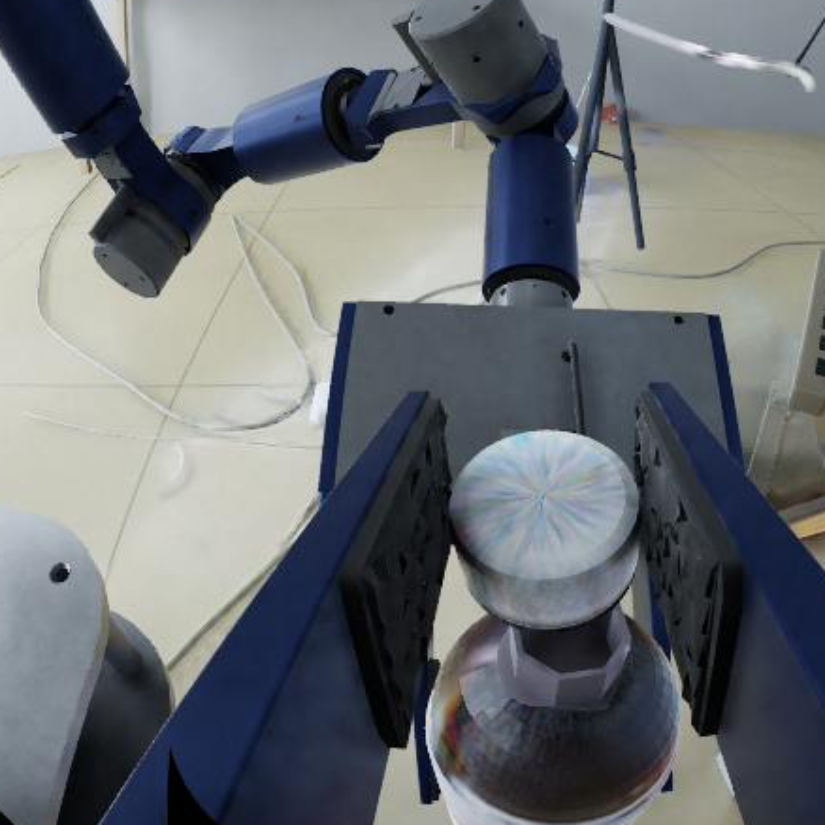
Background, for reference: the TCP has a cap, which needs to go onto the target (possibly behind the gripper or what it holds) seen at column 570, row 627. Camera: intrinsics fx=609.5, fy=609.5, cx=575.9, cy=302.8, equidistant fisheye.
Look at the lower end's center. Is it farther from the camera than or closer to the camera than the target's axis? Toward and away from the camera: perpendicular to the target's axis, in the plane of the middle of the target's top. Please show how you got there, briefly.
Lower end at [548, 555], target at [570, 627]
Gap along the axis ≈ 27.1 mm
Pushed straight on, it lands at [540, 629]
Its miss has a component of 5.6 px closer to the camera
Scale that way ≈ 3.82 px/mm
Offset = 5.6 / 3.82 = 1.5 mm
So: closer

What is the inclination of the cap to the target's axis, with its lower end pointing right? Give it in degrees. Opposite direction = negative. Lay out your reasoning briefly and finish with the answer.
Lower end at [548, 555]
10 mm back along its center line: [545, 524]
If it were straight, that would be at [552, 519]
The difference has a component of 6.3 px left
At about 5.88 px/mm, that's 6.3 / 5.88 = 1.1 mm
Its rear end leans asin(1.1 / 10) = 6° that way, so its lower end points right
So: 6

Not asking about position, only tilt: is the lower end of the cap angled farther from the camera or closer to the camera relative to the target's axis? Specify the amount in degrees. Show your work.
Lower end at [548, 555]
10 mm back along its center line: [545, 524]
If it were straight, that would be at [552, 519]
The difference has a component of 5.1 px closer to the camera
At about 4.35 px/mm, that's 5.1 / 4.35 = 1.2 mm
Its rear end leans asin(1.2 / 10) = 7° that way, so its lower end points farther from the camera
So: 7° farther
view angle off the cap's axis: 32°
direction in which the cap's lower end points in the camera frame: [0.02, 0.82, 0.57]
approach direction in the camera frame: [-0.10, 0.88, 0.47]
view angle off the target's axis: 31°
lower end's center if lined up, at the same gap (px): [583, 553]
